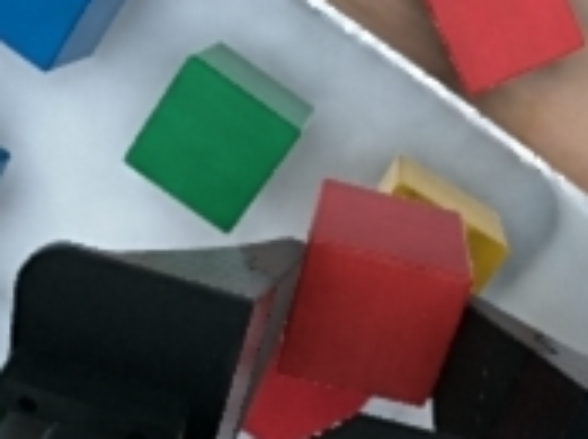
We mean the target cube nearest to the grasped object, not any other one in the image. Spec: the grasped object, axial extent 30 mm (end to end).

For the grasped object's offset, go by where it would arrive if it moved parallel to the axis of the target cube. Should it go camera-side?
No.

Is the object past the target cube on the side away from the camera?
No

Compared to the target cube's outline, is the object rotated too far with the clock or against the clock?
against

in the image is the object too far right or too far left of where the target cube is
too far left

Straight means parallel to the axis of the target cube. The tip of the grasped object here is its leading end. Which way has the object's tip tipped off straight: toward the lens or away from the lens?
Toward the lens, by 6.6°.

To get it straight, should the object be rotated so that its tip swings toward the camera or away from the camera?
Away from the camera
